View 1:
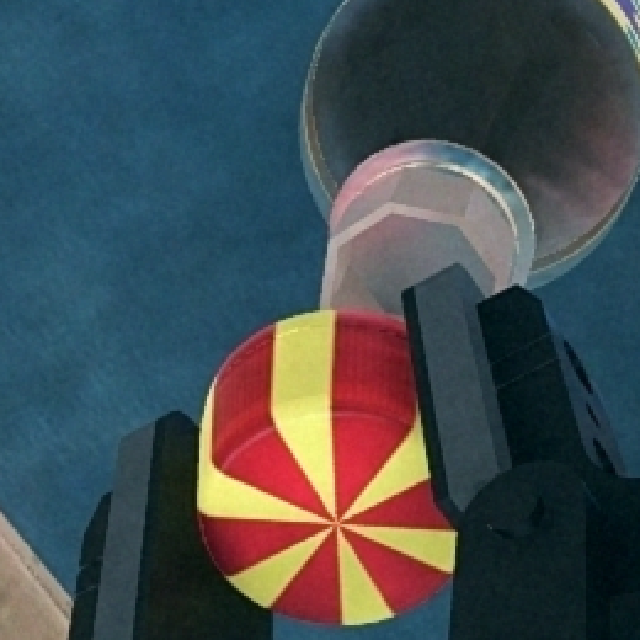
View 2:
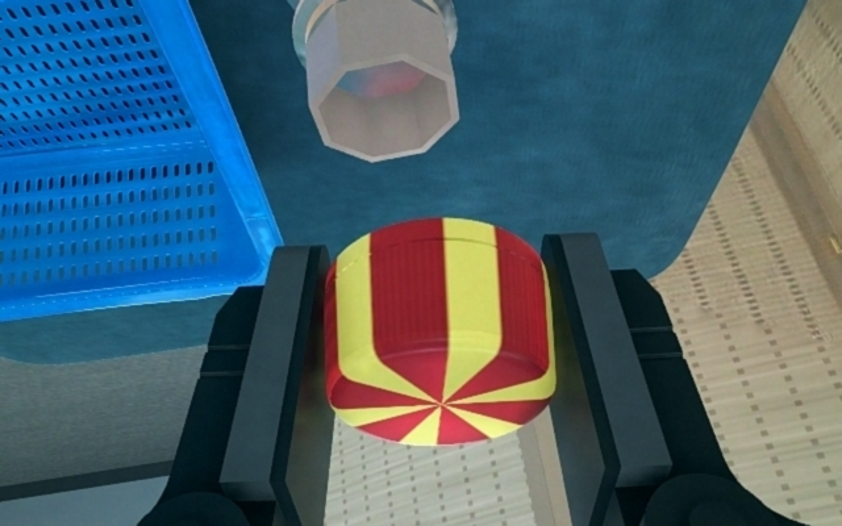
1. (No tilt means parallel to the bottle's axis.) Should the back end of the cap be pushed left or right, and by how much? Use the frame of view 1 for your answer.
Left, 10°

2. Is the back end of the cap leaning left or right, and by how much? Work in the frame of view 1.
Right, 10°

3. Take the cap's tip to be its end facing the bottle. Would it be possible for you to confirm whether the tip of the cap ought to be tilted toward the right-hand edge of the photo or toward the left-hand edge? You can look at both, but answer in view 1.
It ought to be tilted toward the right-hand edge.

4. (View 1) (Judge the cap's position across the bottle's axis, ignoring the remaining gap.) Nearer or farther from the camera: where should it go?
nearer

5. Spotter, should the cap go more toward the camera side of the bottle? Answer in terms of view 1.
Yes

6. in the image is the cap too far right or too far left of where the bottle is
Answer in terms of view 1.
too far left

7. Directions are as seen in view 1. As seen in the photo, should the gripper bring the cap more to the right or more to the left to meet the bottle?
It should bring it more to the right.

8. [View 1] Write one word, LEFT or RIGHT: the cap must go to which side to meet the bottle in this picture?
RIGHT
